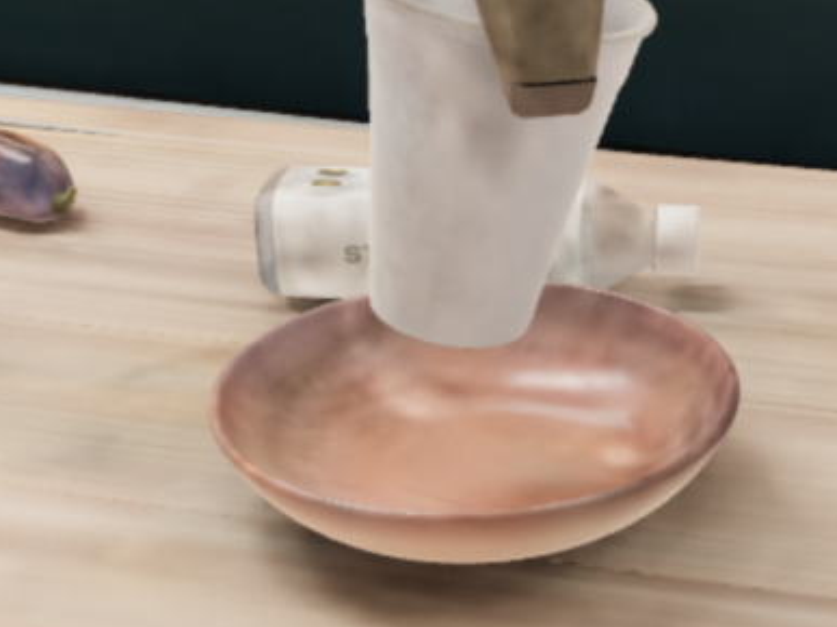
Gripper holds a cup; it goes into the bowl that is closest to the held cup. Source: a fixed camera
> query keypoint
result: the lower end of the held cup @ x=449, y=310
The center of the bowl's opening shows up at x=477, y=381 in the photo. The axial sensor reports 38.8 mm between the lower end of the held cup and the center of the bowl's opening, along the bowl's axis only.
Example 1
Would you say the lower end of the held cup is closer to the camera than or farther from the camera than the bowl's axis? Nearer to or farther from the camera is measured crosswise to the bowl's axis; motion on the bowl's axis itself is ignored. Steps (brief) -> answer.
Bottom at x=449, y=310, bowl at x=477, y=381
Gap along the axis ≈ 38.8 mm
Pushed straight in, it lands at x=454, y=401
Its miss has a component of 18.6 px closer to the camera
Scale that way ≈ 1.15 px/mm
Offset = 18.6 / 1.15 = 16.2 mm
Answer: closer
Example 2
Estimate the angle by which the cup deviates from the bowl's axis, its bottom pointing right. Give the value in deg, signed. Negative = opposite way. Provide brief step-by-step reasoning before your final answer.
Bottom at x=449, y=310
50 mm back along its center line: x=471, y=190
If it were straight, that would be at x=443, y=187
The difference has a component of 27.5 px right
At about 2.73 px/mm, that's 27.5 / 2.73 = 10.1 mm
Its back end leans asin(10.1 / 50) = 12° that way, so its bottom points left
Answer: -12
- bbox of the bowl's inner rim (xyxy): [218, 280, 730, 511]
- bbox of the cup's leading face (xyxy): [369, 275, 528, 348]
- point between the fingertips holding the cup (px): x=514, y=69
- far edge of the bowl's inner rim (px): x=471, y=280
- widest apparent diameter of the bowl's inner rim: 513 px
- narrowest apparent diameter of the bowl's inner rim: 229 px
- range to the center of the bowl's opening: 76.0 cm
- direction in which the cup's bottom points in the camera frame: [-0.21, 0.88, 0.43]
